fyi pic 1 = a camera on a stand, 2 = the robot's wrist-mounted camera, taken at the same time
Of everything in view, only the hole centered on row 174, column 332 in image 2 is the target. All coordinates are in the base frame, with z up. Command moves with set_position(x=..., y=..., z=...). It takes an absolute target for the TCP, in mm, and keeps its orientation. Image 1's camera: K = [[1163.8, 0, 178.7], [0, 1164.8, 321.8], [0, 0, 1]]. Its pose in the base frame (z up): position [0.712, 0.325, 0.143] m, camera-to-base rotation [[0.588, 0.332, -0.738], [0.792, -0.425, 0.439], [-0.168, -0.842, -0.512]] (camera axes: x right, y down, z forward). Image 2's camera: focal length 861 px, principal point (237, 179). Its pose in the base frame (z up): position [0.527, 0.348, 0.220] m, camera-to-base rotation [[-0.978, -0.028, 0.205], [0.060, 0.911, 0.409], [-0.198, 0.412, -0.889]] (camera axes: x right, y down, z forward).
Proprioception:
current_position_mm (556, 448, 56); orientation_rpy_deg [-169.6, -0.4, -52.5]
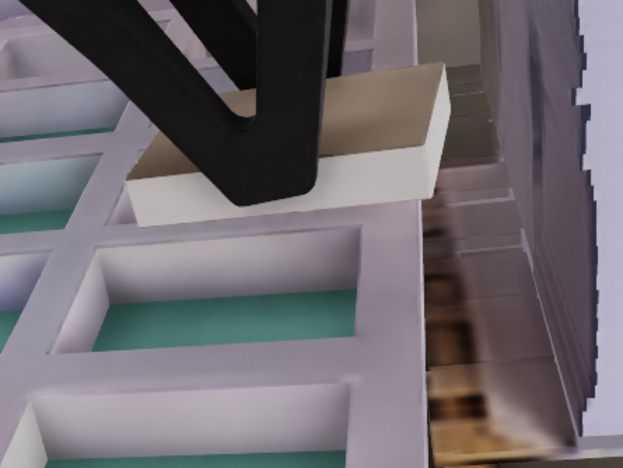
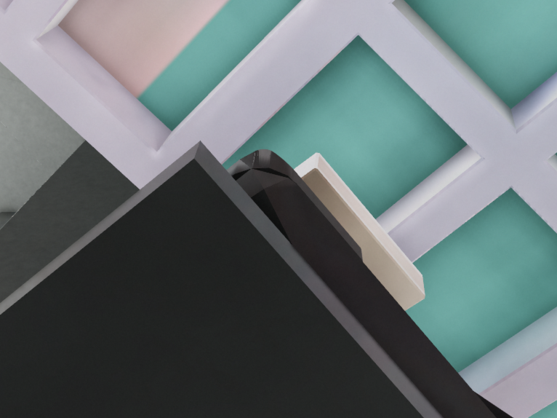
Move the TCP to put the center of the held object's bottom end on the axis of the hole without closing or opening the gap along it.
set_position(x=546, y=431, z=56)
